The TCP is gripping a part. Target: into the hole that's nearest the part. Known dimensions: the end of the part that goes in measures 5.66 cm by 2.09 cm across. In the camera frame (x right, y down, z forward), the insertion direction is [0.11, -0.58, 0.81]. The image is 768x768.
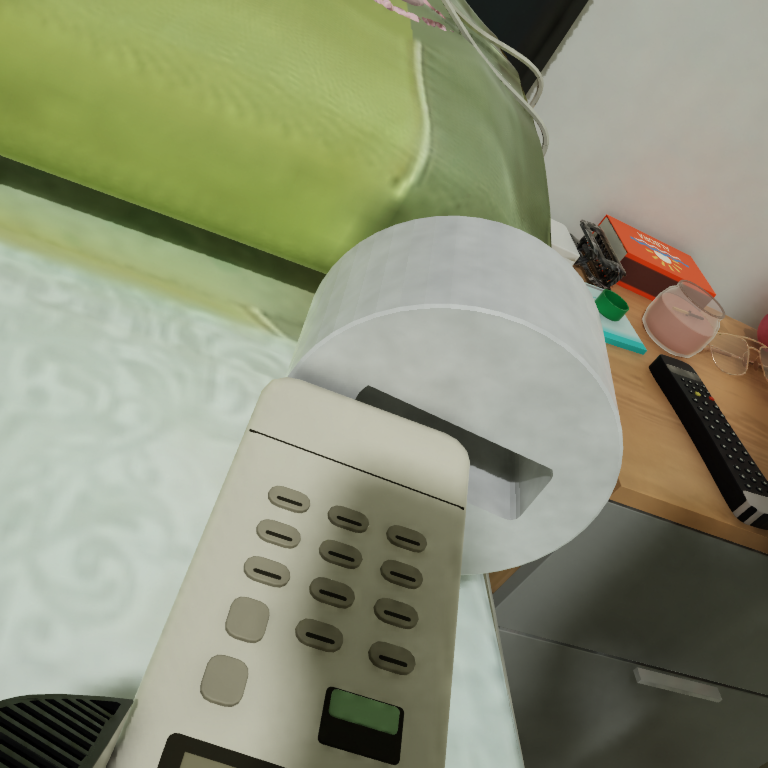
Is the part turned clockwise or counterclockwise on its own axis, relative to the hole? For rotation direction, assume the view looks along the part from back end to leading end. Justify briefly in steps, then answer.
Across its leading end, its midline runs from (274, 398) to (446, 460)
Matched to the hole, that would run from (277, 391) to (442, 466)
So it's rolled about 6° counterclockwise
Answer: Counterclockwise
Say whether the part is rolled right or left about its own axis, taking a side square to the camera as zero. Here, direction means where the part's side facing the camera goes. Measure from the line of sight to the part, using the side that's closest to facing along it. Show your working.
Across its leading end, its midline runs from (274, 398) to (446, 460)
Square to the camera, that would run from (272, 408) to (451, 450)
So it's rolled about 9° right
Answer: Right
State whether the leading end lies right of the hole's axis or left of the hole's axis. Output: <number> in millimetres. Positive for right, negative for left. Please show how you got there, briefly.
Leading end at (361, 429), hole at (443, 456)
Gap along the axis ≈ 1.7 mm
Pushed straight in, it lands at (362, 425)
Its miss has a component of 84.2 px left
Scale that way ≈ 3.69 px/mm
Offset = 84.2 / 3.69 = 22.8 mm
Answer: -22.8
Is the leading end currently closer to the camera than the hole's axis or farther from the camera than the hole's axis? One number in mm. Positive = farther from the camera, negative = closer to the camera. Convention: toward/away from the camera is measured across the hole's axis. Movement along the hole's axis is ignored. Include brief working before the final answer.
Leading end at (361, 429), hole at (443, 456)
Gap along the axis ≈ 1.7 mm
Pushed straight in, it lands at (362, 425)
Its miss has a component of 19.3 px closer to the camera
Scale that way ≈ 2.85 px/mm
Offset = 19.3 / 2.85 = 6.8 mm
Answer: -6.8
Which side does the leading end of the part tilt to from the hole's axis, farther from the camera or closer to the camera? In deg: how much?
1° closer
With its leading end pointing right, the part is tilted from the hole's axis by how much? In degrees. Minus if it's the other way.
1
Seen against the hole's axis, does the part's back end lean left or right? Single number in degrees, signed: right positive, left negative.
-1
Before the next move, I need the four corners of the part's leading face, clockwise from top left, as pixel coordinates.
(284, 370), (461, 434), (433, 484), (265, 424)
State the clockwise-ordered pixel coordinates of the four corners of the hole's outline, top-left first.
(364, 383), (557, 472), (514, 523), (329, 441)
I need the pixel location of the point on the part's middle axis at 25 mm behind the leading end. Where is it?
(346, 493)
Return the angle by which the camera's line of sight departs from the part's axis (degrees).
40
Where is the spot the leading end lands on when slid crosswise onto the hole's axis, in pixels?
(442, 460)
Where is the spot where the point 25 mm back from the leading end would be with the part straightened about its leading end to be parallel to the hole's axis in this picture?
(348, 493)
